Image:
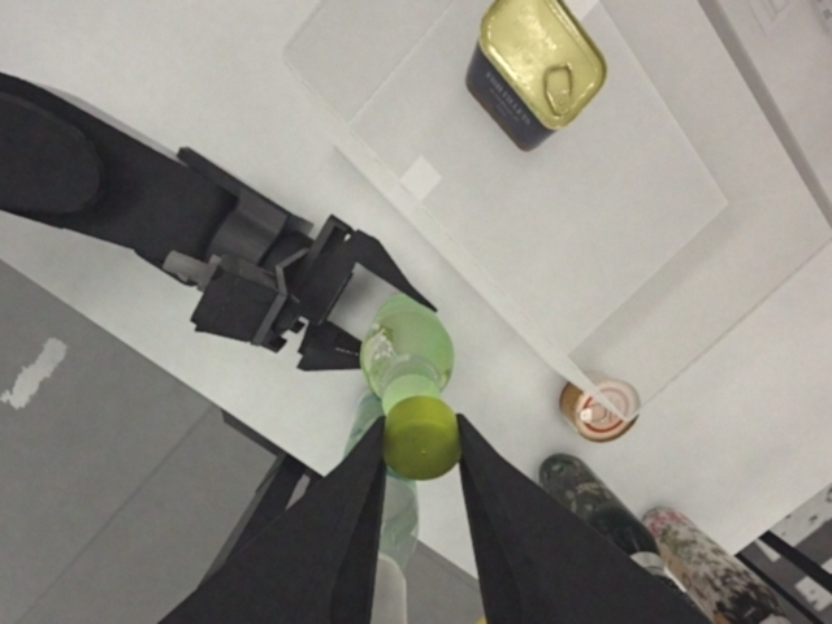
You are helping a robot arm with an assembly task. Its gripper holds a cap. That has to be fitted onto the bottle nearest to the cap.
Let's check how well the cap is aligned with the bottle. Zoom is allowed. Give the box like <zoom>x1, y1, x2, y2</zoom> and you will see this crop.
<zoom>360, 360, 500, 500</zoom>
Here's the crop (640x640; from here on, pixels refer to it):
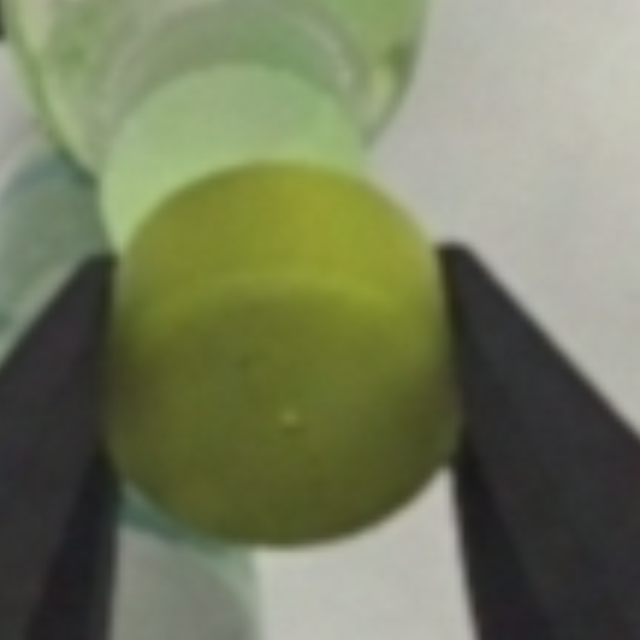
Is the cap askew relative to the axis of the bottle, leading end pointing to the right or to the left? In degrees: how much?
Right, 6°
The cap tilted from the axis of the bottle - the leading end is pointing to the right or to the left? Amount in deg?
Right, 6°
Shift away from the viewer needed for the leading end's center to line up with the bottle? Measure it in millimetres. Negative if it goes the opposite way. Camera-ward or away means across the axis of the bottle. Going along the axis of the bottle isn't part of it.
-8
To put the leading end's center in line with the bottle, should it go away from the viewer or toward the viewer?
Toward
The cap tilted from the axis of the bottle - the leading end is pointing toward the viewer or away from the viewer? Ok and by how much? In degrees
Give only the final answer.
Toward, 8°
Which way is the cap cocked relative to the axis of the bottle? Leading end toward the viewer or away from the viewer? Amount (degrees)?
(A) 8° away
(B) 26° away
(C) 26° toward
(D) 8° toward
D
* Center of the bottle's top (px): (236, 190)
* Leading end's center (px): (278, 297)
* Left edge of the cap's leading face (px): (116, 309)
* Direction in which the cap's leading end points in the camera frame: [0.01, -0.33, 0.95]
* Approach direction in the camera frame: [-0.07, -0.19, 0.98]
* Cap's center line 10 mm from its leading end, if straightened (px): (289, 374)
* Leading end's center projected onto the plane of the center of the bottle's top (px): (272, 260)
